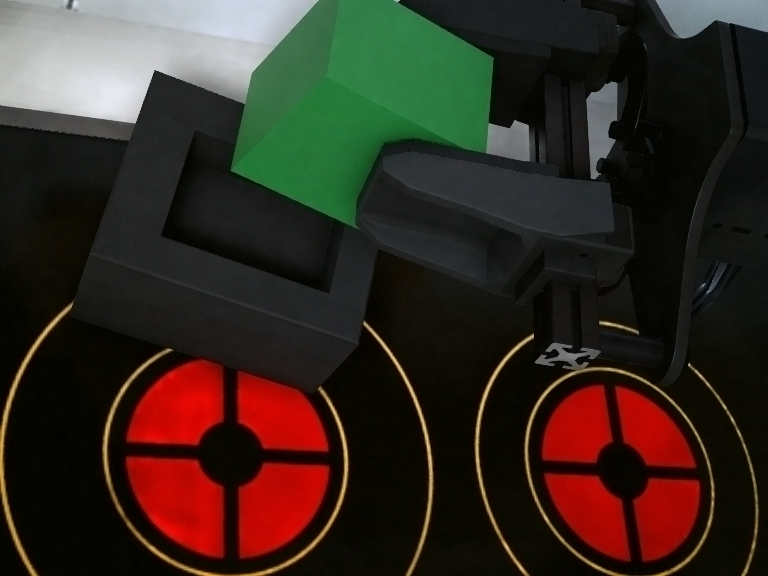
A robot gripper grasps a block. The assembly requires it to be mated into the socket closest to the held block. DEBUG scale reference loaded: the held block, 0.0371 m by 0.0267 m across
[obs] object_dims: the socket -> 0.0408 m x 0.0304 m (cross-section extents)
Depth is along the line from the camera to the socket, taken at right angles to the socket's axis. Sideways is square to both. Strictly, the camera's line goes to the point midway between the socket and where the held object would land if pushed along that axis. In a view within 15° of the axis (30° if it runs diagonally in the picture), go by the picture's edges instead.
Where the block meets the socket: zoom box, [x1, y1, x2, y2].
[110, 0, 580, 470]
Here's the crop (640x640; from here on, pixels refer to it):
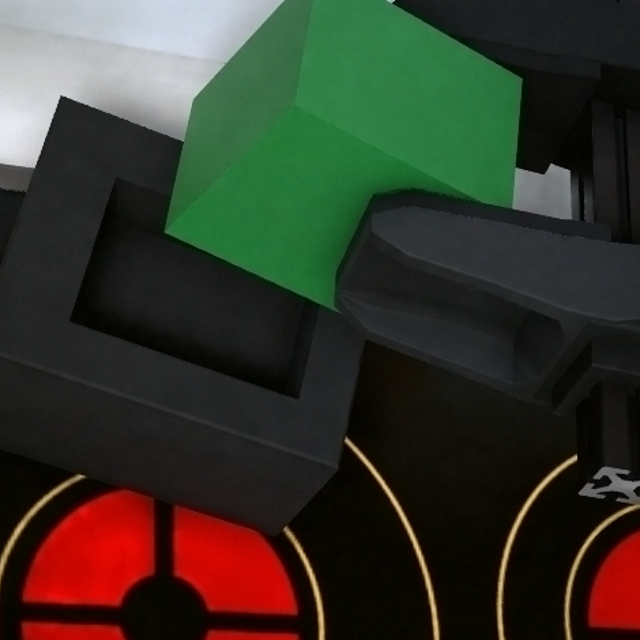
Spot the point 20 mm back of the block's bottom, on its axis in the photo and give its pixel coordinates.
[346, 153]
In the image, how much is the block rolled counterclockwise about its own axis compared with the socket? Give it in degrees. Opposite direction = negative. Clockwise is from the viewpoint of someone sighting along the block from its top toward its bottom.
3
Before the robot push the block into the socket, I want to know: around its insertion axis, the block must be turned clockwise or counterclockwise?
Clockwise
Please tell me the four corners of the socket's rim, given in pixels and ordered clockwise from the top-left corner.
[115, 176], [331, 256], [298, 399], [69, 321]
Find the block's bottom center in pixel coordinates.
[279, 212]
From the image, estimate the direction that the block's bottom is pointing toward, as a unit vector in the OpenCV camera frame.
[-0.56, 0.37, 0.75]
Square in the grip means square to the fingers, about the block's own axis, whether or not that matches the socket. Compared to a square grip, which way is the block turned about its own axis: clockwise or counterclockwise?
clockwise
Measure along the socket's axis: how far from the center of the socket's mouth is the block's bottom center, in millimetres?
23 mm
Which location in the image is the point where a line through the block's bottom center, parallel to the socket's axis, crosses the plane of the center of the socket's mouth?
[237, 280]
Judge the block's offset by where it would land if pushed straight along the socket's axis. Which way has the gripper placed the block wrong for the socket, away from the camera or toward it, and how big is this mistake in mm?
Away from the camera, 5 mm.
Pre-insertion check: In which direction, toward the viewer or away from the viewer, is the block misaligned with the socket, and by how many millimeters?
Away from the viewer, 5 mm
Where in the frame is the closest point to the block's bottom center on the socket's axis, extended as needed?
[245, 218]
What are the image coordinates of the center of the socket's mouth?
[206, 287]
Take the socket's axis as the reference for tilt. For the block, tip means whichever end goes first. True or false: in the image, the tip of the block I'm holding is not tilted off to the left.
False
